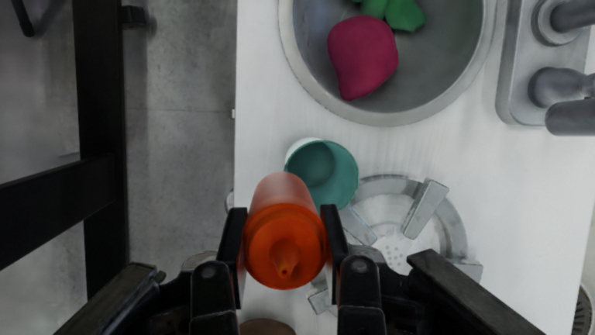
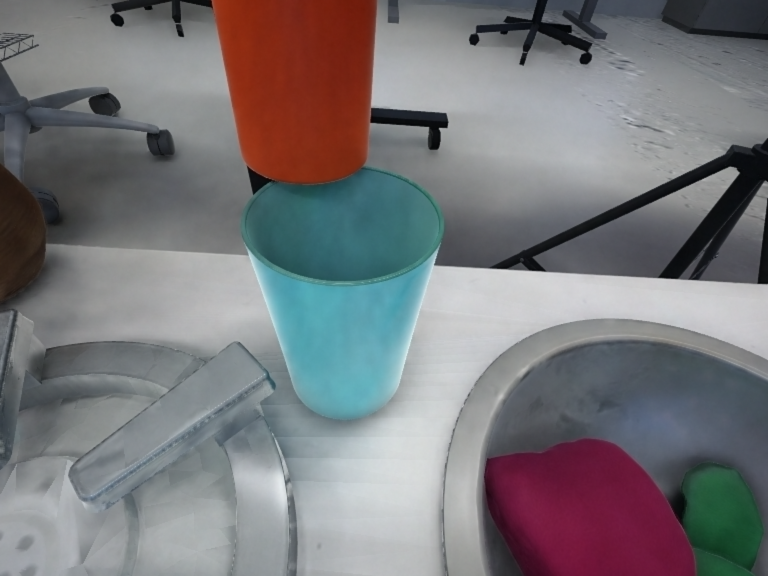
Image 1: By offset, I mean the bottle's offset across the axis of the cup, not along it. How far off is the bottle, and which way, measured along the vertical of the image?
11.5 mm toward the bottom
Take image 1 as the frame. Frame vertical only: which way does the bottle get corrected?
Toward the top
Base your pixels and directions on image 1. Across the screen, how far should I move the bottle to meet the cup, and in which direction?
24.3 mm to the right
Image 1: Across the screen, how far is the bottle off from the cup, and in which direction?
24.3 mm to the left
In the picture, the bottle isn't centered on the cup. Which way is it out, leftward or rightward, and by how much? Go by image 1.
Leftward, 24.3 mm
